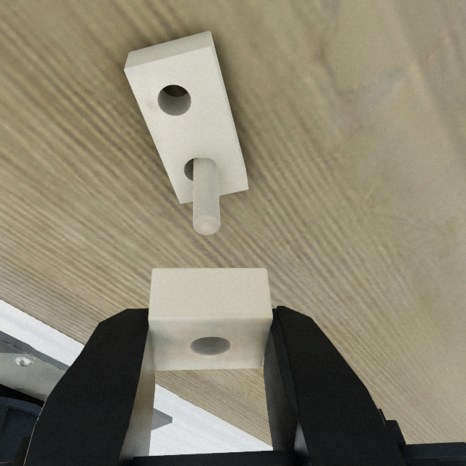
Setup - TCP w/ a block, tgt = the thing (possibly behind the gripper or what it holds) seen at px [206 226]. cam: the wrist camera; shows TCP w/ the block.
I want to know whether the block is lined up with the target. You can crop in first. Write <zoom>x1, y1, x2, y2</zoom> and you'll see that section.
<zoom>120, 210, 320, 410</zoom>
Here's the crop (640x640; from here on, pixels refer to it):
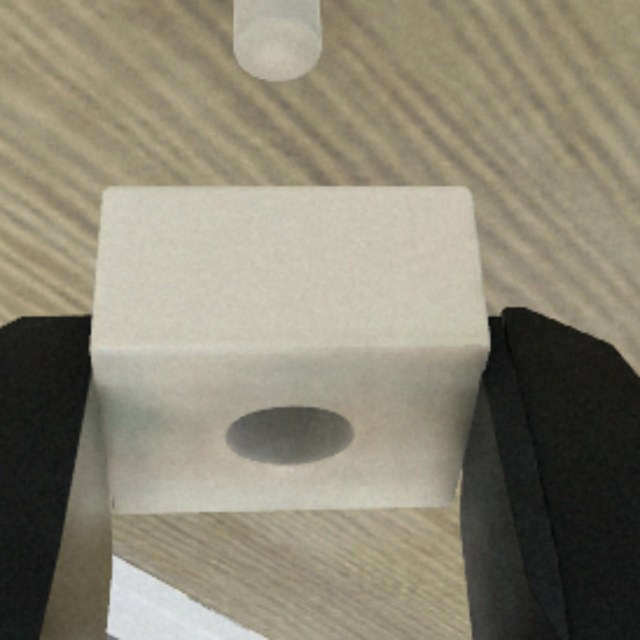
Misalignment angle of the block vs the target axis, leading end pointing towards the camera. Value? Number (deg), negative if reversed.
6
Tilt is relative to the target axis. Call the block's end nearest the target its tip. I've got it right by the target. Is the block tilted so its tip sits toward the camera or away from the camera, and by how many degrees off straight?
Tip toward the camera, 6°
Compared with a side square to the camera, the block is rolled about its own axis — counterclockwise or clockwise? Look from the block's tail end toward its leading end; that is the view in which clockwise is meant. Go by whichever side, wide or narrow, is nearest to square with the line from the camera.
Clockwise
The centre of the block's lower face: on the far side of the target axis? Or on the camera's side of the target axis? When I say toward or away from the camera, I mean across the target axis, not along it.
Camera's side
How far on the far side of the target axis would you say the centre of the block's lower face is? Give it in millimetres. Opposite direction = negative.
-0.8
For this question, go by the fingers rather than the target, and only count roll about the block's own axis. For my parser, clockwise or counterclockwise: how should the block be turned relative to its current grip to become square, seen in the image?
counterclockwise
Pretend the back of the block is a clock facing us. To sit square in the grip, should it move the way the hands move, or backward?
It should move backward, 2°.
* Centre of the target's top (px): (278, 53)
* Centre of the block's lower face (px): (285, 279)
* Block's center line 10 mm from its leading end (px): (287, 381)
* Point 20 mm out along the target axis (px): (282, 197)
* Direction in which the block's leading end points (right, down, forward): [-0.05, -0.76, 0.65]
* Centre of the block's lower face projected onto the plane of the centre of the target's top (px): (278, 47)
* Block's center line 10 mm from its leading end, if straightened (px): (288, 374)
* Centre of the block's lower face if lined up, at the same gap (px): (284, 284)
